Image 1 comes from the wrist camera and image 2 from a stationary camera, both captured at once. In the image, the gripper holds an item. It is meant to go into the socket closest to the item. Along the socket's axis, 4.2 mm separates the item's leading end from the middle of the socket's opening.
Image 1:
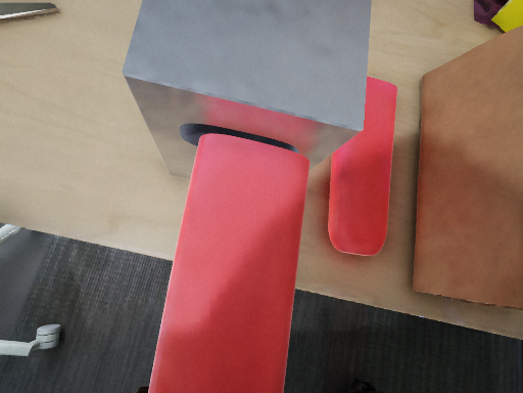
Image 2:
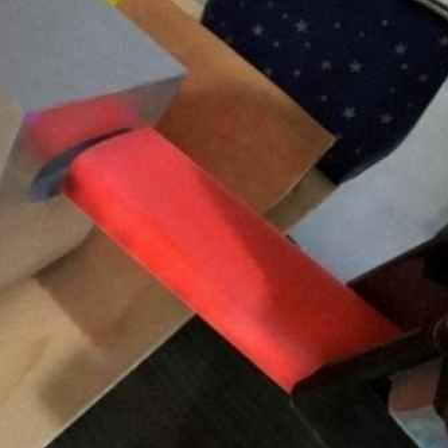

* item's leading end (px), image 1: (255, 155)
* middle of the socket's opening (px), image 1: (240, 145)
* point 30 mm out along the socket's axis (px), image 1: (227, 220)
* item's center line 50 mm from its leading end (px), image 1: (233, 292)
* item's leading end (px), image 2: (112, 159)
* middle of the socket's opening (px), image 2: (87, 162)
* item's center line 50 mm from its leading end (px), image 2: (236, 263)
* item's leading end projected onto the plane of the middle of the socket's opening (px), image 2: (103, 150)
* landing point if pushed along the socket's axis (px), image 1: (256, 145)

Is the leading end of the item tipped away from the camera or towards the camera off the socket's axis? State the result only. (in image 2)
away

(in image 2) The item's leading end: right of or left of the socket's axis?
right

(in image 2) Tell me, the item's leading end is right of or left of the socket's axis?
right

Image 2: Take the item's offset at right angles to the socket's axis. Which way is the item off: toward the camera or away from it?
Away from the camera, 2 mm.
